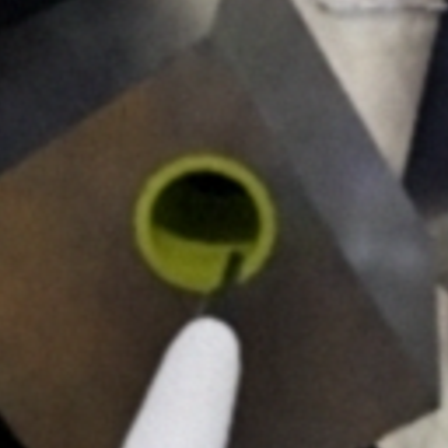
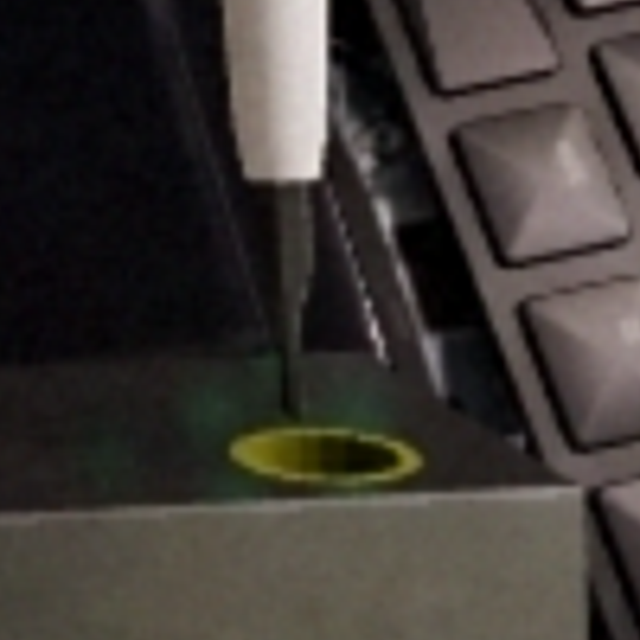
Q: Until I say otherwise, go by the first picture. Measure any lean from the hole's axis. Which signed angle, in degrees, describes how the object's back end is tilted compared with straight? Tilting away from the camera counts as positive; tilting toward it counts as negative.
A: +2.8°
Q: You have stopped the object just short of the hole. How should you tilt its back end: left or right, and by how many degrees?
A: Right, 3.3°
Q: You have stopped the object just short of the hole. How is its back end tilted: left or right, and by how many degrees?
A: Left, 3.3°
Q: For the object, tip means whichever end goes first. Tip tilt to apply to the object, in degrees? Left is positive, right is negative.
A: +3.3°
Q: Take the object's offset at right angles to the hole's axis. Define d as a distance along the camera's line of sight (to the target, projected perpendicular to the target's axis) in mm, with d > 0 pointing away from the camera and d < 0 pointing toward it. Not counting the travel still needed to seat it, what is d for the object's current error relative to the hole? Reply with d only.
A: 1
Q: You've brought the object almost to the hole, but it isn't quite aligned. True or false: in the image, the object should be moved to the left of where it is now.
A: True
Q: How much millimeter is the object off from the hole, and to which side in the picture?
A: 4 mm to the right
